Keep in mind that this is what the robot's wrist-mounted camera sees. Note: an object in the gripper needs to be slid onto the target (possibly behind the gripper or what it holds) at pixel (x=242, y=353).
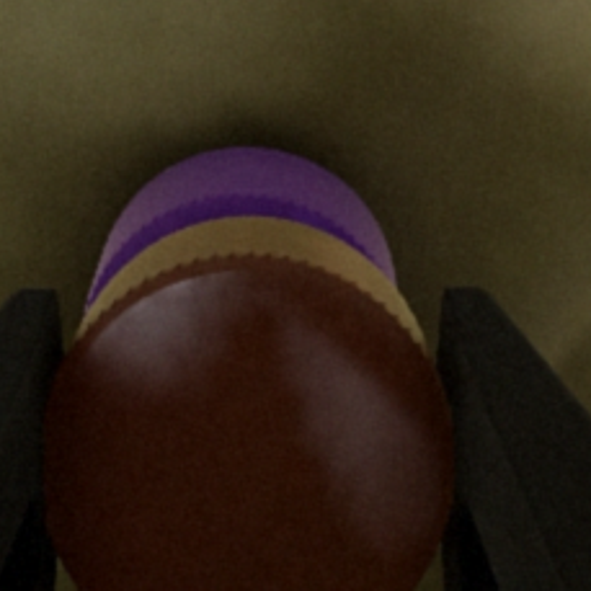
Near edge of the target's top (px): (252, 196)
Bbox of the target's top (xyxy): [80, 197, 403, 502]
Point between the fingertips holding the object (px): (251, 348)
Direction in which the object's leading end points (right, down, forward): [-0.01, 0.01, 1.00]
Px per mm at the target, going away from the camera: 9.8
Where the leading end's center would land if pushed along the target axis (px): (256, 290)
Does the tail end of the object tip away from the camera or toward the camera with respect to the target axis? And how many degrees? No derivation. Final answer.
10.1° toward
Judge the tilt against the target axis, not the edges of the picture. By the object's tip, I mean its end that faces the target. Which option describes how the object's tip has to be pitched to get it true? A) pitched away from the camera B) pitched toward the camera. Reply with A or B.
B
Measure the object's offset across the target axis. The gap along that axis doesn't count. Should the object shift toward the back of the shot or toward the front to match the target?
Toward the back
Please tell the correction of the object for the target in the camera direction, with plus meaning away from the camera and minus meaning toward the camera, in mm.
+6 mm
